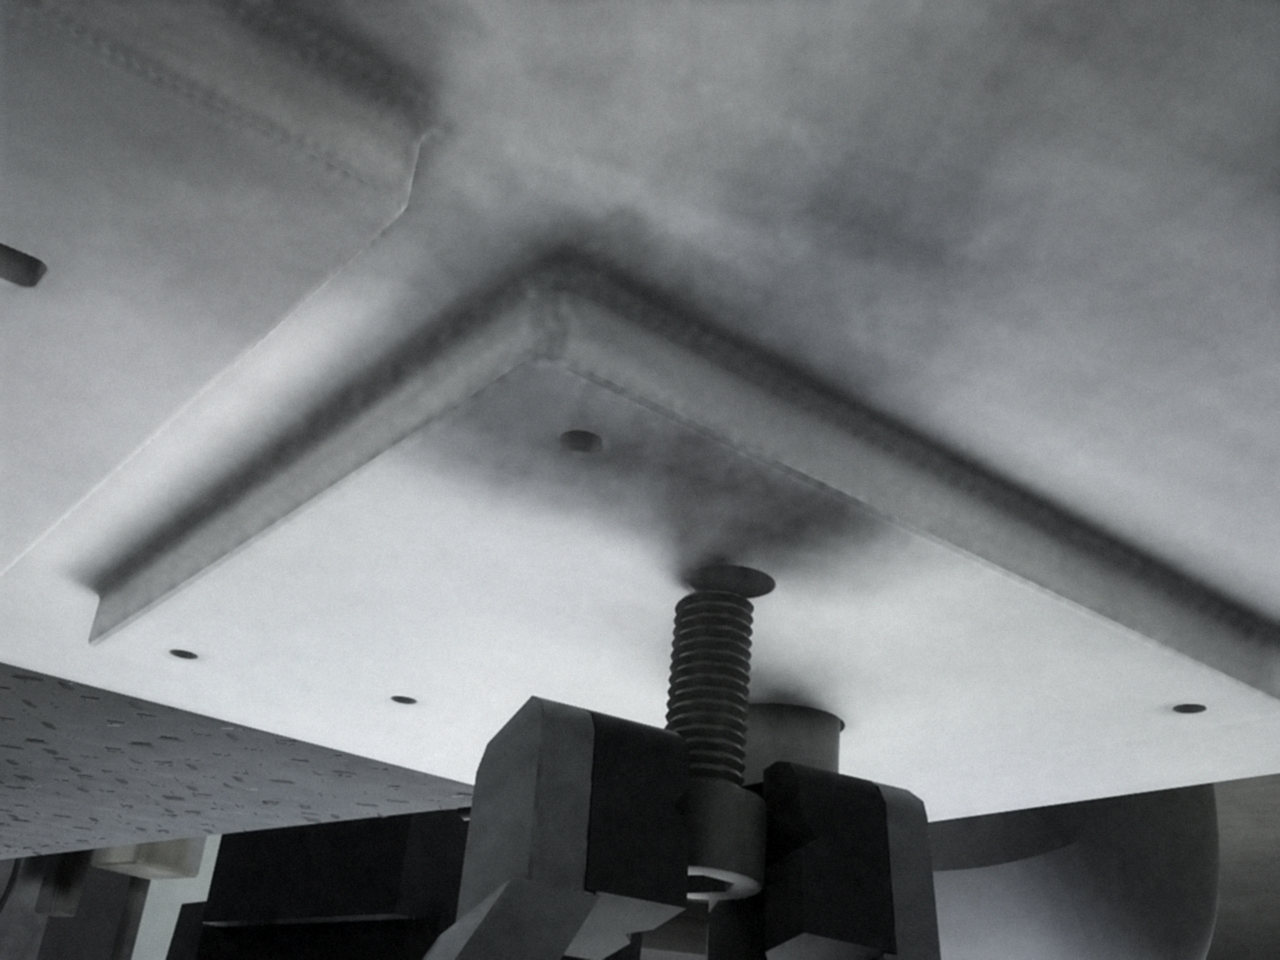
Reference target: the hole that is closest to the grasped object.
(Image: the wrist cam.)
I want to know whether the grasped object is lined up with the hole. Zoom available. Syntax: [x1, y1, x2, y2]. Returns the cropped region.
[490, 500, 950, 960]
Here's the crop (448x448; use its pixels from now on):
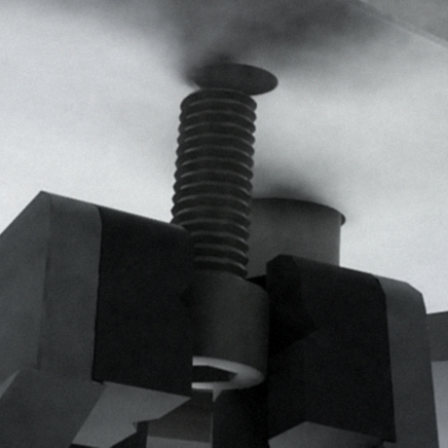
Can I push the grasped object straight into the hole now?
No. Swing the grasped object's tail end 4° farther from the camera, pivoting on its leading end. Shift the grasped object 2 mm right and 2 mm closer to the camera. Then guide it straight in.
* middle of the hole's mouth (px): (235, 80)
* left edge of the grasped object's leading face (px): (180, 99)
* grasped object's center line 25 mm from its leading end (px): (201, 337)
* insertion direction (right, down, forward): [0.09, -0.89, 0.44]
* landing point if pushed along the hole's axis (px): (220, 85)
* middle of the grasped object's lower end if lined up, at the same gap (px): (233, 98)
